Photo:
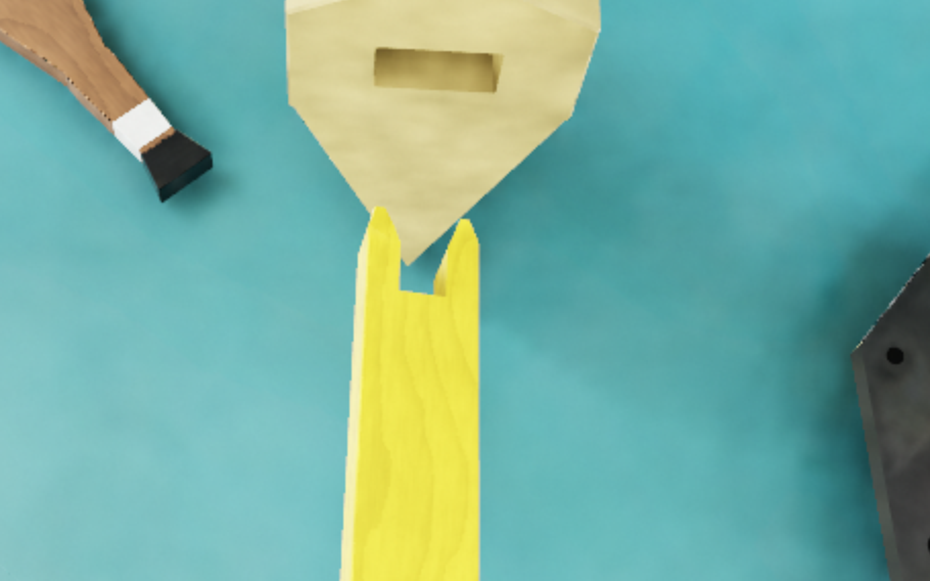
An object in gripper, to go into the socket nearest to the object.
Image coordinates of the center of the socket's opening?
(437, 70)
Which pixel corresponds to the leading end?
(418, 223)
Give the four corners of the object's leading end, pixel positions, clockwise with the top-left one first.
(373, 203), (472, 218), (461, 243), (365, 229)
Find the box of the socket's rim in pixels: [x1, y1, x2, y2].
[372, 47, 504, 93]
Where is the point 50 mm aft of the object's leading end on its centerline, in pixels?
(411, 505)
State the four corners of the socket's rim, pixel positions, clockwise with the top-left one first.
(375, 47), (504, 54), (495, 93), (372, 86)
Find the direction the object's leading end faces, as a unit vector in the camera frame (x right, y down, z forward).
[0.00, -0.84, 0.55]
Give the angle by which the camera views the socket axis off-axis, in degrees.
58°
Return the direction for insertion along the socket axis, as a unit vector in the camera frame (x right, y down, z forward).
[0.00, -0.92, 0.38]
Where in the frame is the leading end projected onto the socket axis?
(435, 230)
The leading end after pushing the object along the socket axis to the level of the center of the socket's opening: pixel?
(421, 63)
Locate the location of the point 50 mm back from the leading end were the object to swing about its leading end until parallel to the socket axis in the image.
(413, 526)
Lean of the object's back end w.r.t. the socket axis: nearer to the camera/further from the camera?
nearer
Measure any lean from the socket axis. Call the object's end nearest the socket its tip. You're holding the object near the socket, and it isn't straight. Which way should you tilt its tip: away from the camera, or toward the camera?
toward
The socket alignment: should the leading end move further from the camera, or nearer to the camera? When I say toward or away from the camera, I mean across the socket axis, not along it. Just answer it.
further
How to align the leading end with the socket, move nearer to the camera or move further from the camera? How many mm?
further, 2 mm
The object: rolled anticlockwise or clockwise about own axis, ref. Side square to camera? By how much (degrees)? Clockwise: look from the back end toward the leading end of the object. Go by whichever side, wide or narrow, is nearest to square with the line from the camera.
clockwise, 12°
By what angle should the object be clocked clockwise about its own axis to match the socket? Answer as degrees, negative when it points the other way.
-8
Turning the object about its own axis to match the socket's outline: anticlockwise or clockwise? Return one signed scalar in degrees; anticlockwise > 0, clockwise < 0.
8
